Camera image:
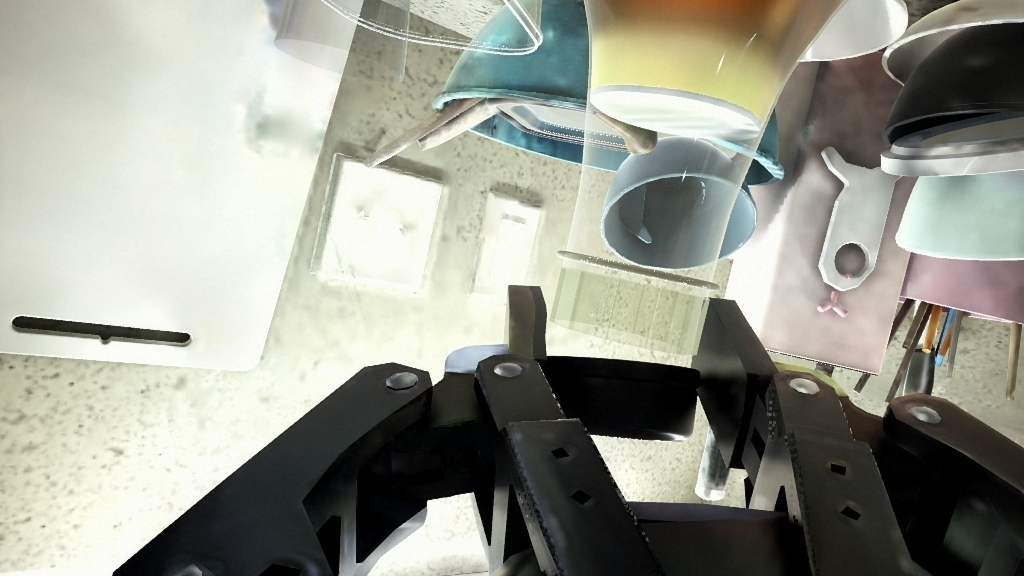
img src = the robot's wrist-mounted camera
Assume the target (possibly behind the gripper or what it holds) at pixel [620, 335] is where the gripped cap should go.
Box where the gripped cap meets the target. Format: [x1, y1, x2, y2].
[510, 290, 760, 540]
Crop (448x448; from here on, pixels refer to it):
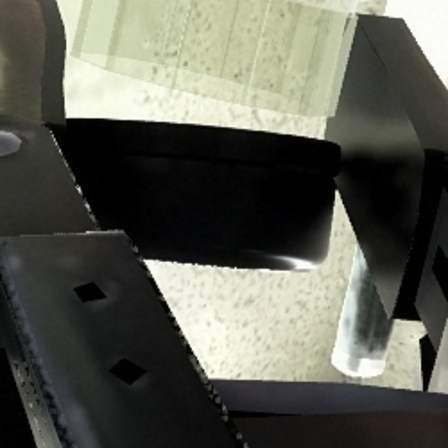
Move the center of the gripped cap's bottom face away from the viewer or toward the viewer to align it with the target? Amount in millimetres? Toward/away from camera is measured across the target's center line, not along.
Unclear from this view: probably between 10.0 mm toward and 2.0 mm away. A closer look or another angle would help.
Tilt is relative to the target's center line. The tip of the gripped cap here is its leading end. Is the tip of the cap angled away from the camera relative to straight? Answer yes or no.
yes
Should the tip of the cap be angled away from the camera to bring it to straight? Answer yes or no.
no
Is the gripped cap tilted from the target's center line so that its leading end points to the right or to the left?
Left
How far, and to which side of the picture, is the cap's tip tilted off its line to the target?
9° to the left
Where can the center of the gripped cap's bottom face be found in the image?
(185, 133)
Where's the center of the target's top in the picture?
(197, 82)
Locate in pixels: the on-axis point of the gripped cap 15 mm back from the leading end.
(177, 250)
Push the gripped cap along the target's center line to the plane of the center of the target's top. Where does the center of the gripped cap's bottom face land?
(197, 82)
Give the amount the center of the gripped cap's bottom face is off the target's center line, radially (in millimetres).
0.3 mm
